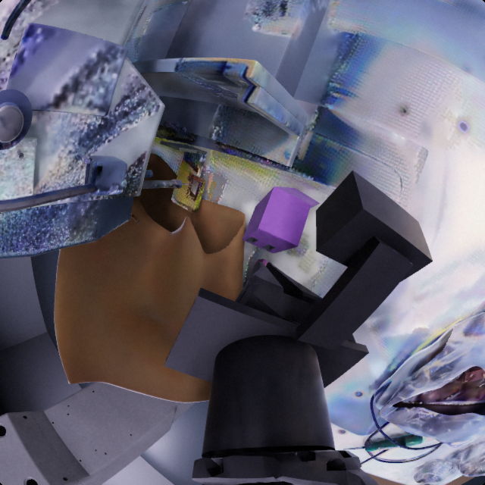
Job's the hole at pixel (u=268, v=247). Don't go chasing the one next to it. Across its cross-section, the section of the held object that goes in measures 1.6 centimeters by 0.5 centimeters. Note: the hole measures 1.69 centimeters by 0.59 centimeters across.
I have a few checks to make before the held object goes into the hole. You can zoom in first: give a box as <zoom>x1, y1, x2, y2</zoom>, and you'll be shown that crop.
<zoom>230, 190, 330, 290</zoom>
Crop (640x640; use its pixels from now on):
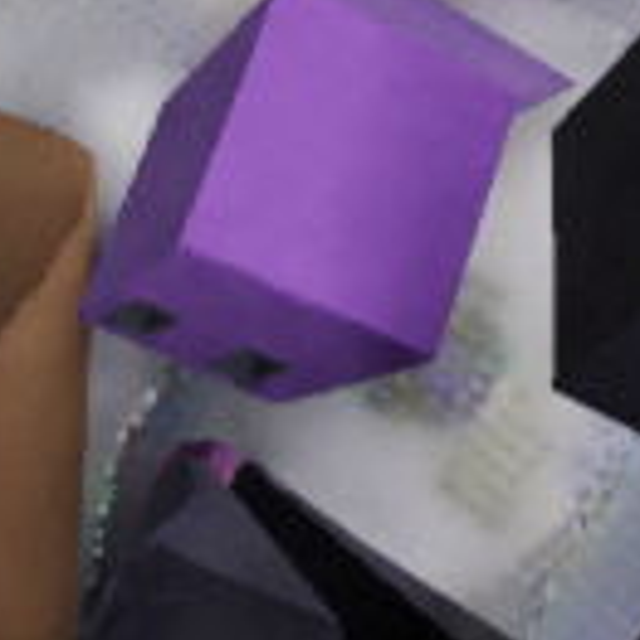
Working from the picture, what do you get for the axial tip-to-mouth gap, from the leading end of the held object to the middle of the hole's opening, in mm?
11 mm
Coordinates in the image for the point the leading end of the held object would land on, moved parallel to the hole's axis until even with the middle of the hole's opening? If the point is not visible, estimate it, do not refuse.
(232, 375)
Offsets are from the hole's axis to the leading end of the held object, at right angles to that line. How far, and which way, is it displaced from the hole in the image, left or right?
2 mm left
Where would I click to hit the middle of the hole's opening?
(247, 366)
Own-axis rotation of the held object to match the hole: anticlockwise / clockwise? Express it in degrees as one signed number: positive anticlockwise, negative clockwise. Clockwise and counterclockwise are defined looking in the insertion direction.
8
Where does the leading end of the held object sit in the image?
(205, 445)
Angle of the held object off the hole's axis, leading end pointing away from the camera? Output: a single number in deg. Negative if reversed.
0
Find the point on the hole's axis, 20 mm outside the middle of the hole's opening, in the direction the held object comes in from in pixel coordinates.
(196, 502)
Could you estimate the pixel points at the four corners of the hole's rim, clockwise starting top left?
(210, 365), (248, 350), (287, 368), (247, 381)
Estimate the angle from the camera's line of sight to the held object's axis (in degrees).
80°
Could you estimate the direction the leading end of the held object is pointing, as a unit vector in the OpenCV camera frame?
[0.36, -0.91, 0.21]
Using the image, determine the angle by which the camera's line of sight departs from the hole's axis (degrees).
77°
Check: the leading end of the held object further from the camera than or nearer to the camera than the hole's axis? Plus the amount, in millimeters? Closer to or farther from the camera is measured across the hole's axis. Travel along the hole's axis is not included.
Can't tell exactly from this view: probably between 2 mm further and 14 mm further. A closer look or another angle would help.
